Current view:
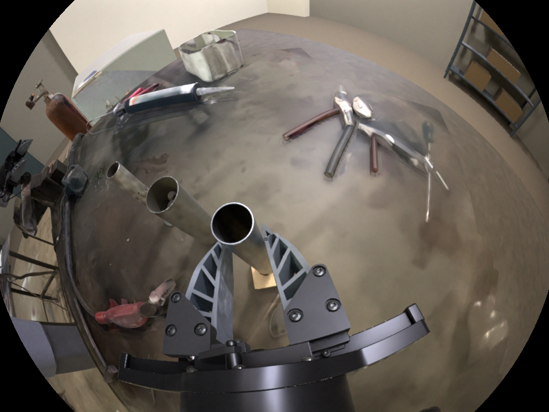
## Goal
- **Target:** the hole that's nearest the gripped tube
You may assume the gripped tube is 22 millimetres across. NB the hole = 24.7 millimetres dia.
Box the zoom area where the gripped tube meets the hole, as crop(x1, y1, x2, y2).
crop(210, 210, 310, 310)
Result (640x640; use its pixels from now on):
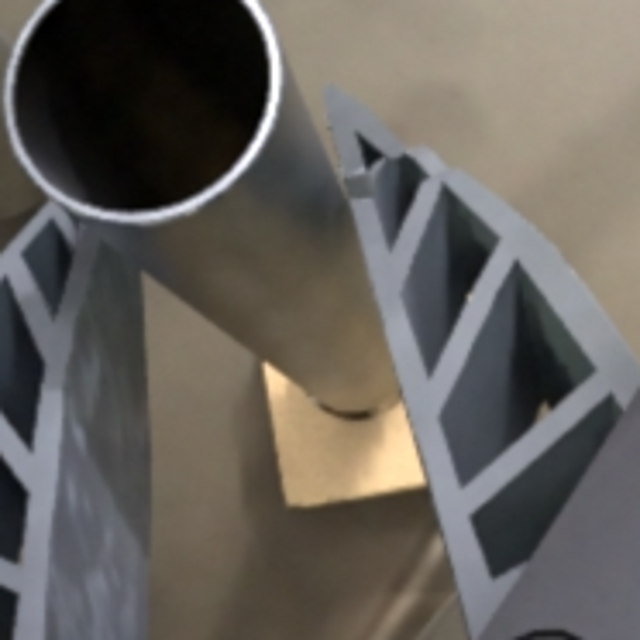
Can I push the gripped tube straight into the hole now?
Yes. It's lined up and straight, so slide it straight in.
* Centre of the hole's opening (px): [356, 358]
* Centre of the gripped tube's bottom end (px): [352, 355]
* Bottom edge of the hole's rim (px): [356, 420]
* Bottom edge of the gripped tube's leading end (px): [351, 412]
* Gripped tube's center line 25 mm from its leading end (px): [337, 337]
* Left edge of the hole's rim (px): [294, 358]
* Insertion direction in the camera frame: [0.08, 0.39, 0.92]
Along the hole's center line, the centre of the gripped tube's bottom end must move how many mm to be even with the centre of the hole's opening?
Can't tell exactly from nearly end-on: roughly 1 to 27 mm. A side view would help.
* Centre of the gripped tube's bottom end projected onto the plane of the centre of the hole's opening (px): [355, 358]
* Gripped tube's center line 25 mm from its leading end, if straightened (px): [334, 341]
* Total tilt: 2°
